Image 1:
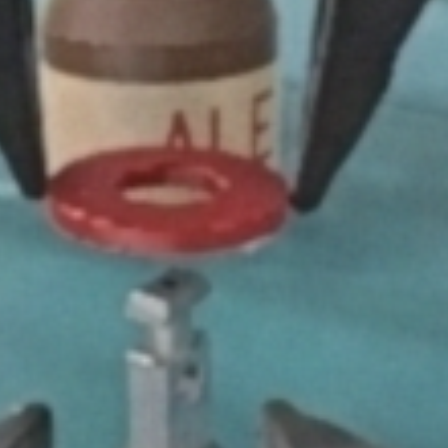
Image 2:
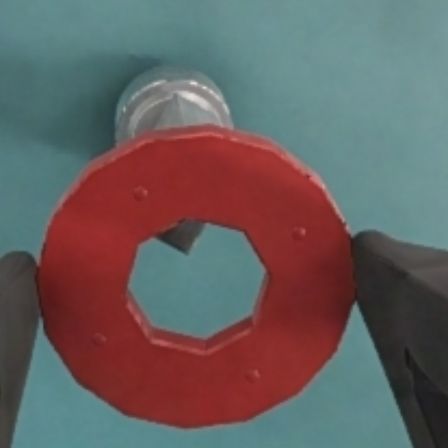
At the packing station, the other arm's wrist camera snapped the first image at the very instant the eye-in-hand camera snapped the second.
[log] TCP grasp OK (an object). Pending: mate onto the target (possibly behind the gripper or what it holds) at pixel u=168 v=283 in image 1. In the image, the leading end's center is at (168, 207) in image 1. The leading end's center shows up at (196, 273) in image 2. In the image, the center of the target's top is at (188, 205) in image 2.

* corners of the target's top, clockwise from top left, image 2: (189, 155), (234, 180), (187, 254), (143, 230)
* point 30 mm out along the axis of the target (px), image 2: (203, 280)
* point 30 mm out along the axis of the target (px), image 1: (166, 125)

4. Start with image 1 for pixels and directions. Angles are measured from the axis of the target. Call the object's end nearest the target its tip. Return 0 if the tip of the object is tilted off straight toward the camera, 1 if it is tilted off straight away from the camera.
0

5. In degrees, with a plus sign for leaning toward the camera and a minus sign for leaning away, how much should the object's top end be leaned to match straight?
+2°
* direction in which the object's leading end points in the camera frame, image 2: [-0.05, -0.28, 0.96]
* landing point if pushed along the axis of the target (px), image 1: (169, 268)
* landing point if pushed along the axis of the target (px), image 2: (190, 243)
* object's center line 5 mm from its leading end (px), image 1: (169, 181)
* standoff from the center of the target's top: 12 mm

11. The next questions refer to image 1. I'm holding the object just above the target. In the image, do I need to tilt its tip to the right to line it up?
Yes

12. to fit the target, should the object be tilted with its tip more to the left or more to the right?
right
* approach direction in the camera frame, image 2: [-0.08, -0.24, 0.97]

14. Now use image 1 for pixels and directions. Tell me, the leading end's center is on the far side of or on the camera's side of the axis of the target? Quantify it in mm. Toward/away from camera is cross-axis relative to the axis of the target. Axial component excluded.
far side, 6 mm

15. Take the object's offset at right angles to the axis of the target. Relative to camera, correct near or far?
Near
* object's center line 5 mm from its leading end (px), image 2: (197, 287)
